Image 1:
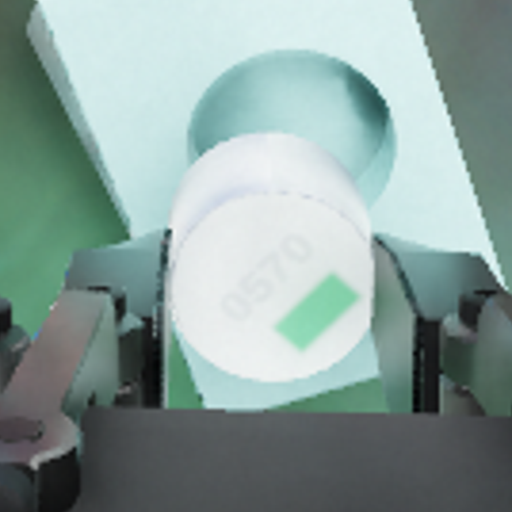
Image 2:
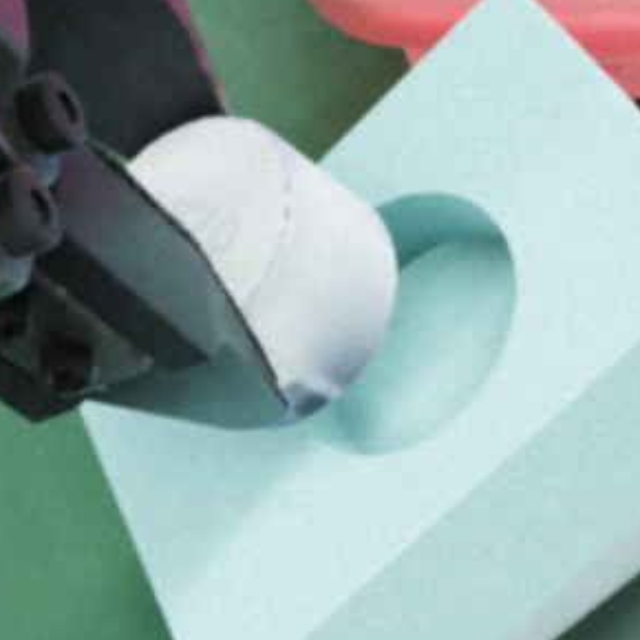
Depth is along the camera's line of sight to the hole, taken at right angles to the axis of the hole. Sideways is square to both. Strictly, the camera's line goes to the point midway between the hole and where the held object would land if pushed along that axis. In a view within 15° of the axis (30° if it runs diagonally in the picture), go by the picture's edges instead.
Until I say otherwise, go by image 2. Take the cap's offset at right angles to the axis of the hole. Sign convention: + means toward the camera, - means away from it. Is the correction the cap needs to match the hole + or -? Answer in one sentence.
The correction is +.
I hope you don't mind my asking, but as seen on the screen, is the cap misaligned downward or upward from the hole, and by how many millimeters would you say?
Downward, 6 mm
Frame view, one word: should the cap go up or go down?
up
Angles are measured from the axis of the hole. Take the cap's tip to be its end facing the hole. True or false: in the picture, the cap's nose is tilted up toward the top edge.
False
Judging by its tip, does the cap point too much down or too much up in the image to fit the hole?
down
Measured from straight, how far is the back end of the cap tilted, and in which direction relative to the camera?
2°, toward the camera
